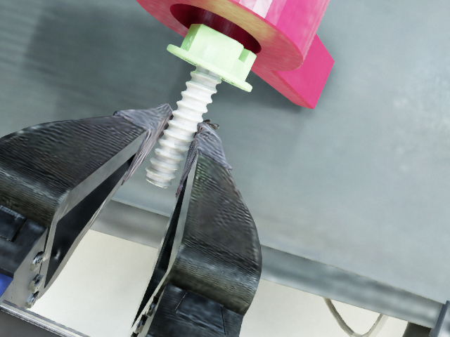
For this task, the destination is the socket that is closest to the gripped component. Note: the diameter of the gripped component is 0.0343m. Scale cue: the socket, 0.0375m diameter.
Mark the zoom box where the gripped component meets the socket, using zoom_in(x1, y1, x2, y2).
zoom_in(120, 0, 390, 270)
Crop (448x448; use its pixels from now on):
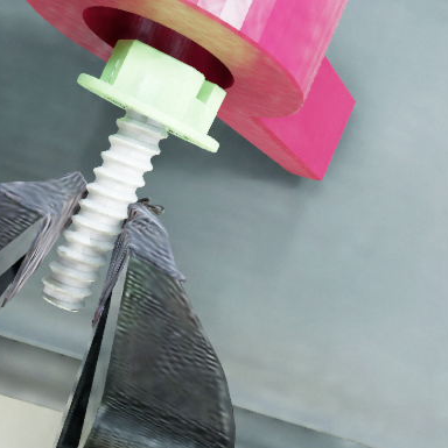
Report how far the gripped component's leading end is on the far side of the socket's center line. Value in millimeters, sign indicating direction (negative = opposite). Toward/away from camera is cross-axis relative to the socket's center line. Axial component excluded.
-6.4
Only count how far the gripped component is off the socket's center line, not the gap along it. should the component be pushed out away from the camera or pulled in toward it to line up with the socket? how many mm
pushed out away from the camera, 6.4 mm
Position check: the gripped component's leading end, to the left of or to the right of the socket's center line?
right
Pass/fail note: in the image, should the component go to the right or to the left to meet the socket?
To the left
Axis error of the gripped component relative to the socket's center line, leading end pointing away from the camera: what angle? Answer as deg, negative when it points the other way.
-7.8
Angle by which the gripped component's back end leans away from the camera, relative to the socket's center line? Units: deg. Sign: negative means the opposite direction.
7.8
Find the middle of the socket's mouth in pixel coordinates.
x=158, y=51
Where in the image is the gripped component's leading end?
x=172, y=65
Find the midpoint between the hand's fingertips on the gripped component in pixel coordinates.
x=110, y=198
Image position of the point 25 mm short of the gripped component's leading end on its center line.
x=123, y=167
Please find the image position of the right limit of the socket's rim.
x=232, y=85
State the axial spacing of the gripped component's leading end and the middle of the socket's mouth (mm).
3.2
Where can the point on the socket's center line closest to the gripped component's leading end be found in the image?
x=153, y=64
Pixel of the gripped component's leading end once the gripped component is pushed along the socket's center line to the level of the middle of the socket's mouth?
x=178, y=51
